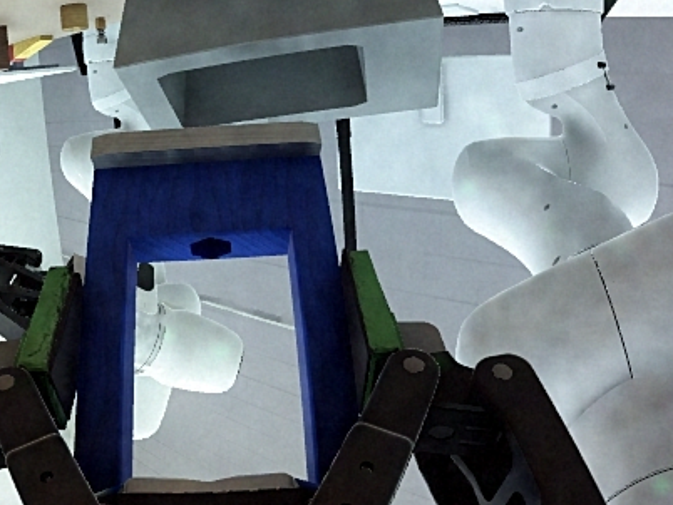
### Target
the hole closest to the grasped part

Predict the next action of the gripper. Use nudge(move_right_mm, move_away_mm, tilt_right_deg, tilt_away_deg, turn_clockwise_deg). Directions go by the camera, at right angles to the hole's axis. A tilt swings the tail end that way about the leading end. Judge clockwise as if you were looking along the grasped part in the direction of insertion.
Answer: nudge(19.6, 2.3, -4, 3, -13)
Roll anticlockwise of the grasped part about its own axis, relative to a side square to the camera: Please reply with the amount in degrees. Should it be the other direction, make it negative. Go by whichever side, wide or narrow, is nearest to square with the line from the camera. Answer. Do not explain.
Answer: 1.6
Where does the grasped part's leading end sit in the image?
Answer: (207, 156)
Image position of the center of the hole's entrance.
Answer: (265, 89)
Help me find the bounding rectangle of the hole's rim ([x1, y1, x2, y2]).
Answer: [154, 42, 367, 130]
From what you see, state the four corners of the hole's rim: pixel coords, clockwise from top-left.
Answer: (154, 75), (362, 42), (367, 104), (183, 130)
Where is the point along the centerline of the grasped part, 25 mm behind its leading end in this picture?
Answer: (210, 225)
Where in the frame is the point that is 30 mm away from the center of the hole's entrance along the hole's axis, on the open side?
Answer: (268, 161)
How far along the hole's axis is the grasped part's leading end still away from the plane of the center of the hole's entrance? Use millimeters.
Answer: 29.6 mm
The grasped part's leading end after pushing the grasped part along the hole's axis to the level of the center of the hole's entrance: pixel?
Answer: (209, 85)
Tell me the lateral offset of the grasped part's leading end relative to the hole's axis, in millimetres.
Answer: 19.7 mm
